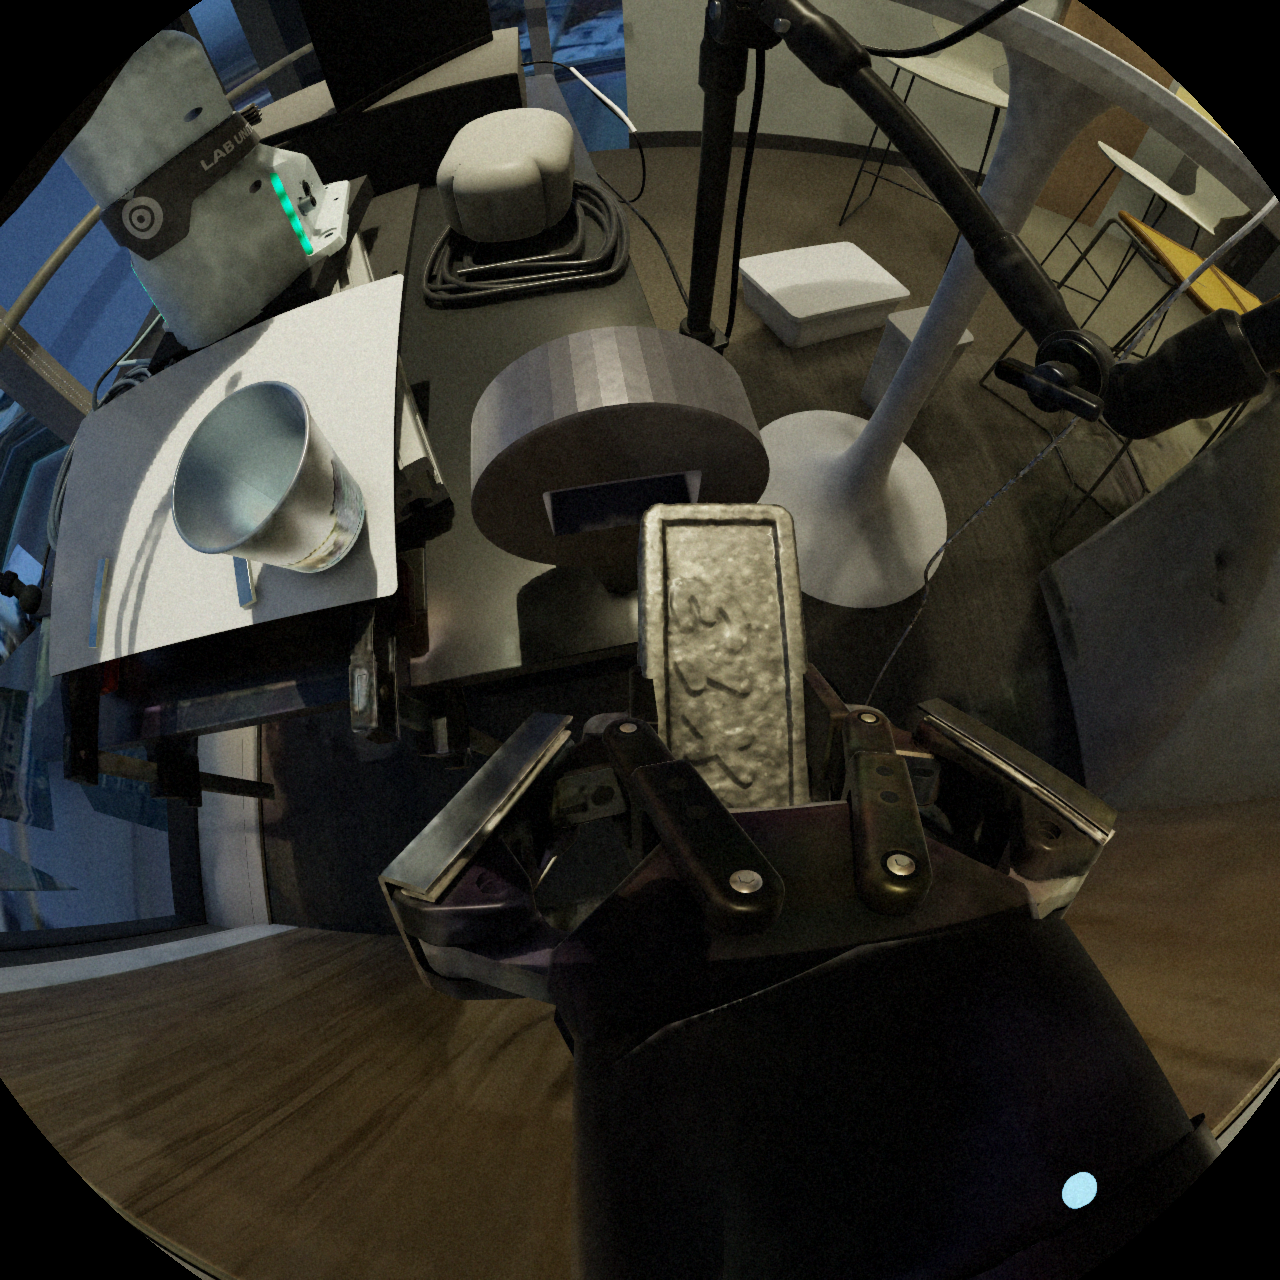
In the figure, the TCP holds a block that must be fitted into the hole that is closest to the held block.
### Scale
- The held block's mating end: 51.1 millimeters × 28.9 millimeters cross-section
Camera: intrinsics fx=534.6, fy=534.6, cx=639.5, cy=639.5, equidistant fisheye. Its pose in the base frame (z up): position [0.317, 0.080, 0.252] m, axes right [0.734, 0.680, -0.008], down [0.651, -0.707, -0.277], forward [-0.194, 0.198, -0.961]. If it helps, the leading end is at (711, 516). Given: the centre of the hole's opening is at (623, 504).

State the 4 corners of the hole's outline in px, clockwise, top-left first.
(539, 492), (702, 469), (694, 516), (554, 536)
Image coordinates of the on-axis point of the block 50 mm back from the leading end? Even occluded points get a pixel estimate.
(720, 660)
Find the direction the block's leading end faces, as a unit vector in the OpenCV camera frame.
[-0.02, -0.98, 0.18]
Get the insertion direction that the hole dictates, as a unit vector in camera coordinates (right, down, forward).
[-0.15, -0.95, 0.27]
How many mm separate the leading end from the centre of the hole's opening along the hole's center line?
12 mm
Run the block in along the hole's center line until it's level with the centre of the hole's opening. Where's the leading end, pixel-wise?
(704, 488)
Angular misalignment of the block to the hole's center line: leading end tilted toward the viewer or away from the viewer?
Toward
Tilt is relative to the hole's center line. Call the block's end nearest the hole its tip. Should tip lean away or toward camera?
away
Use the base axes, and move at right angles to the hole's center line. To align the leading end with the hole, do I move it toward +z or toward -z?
-z
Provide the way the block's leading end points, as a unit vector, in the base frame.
[-0.69, 0.72, 0.09]
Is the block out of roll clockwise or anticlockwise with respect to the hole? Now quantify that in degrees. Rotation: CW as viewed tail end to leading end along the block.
Clockwise, 1°
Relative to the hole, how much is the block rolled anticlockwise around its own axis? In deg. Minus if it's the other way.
-1
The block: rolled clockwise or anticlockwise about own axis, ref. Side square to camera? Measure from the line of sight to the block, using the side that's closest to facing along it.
Clockwise
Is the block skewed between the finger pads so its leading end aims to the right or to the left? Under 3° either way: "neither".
neither
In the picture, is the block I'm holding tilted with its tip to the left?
No
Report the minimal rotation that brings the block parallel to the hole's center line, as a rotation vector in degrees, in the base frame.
[-3, -4, 8]
